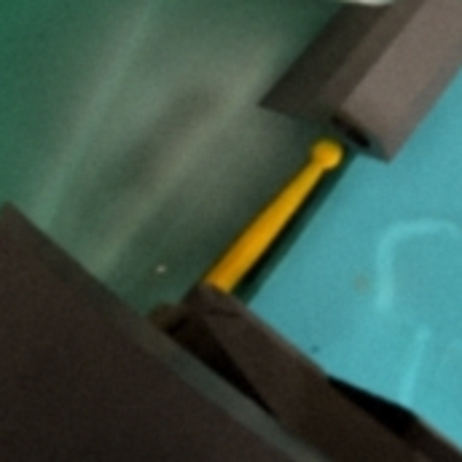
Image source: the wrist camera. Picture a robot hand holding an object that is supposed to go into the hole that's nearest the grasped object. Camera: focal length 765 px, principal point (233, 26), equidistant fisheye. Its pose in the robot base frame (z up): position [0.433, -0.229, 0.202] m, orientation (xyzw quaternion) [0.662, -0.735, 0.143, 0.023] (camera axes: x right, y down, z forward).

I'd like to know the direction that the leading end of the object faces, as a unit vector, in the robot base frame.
[0.67, -0.75, 0.02]

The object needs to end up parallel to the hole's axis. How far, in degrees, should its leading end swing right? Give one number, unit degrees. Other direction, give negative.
0

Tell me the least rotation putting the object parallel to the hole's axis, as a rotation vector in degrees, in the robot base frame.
[1, 1, -1]

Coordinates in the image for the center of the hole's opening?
(350, 132)

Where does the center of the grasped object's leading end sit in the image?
(335, 139)

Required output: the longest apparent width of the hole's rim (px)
49

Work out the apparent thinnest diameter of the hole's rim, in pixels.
14

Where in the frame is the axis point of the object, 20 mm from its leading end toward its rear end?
(279, 207)

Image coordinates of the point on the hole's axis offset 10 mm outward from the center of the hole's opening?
(322, 166)

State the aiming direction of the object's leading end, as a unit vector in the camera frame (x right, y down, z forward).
[0.64, -0.72, 0.27]

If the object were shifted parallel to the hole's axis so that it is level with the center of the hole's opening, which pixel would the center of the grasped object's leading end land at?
(341, 131)
